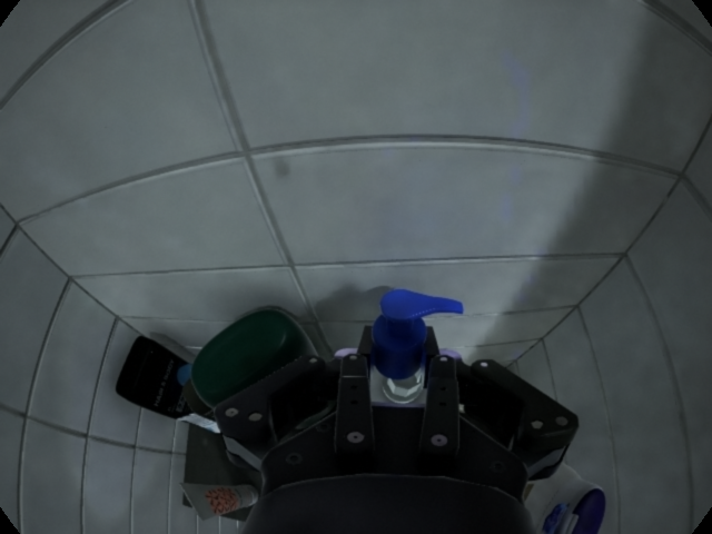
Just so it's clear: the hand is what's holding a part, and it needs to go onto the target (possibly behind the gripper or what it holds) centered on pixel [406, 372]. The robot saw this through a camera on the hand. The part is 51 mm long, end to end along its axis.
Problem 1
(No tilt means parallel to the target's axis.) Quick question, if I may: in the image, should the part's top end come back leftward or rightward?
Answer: It should come back 5° rightward.
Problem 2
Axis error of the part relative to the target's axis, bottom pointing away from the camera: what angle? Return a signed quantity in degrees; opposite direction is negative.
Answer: -13
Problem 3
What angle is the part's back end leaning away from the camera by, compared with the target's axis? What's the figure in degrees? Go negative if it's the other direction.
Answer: +13
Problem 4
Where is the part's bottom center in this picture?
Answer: (397, 358)
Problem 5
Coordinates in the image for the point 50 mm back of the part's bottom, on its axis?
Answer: (400, 304)
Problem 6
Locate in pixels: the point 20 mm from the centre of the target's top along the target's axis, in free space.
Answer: (409, 364)
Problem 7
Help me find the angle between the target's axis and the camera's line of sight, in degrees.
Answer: 16°
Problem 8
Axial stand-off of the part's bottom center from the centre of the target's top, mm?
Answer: Unclear at this size: about 17 to 39 mm. A closer look would help.
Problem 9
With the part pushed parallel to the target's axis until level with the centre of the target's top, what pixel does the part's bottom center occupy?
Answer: (395, 369)
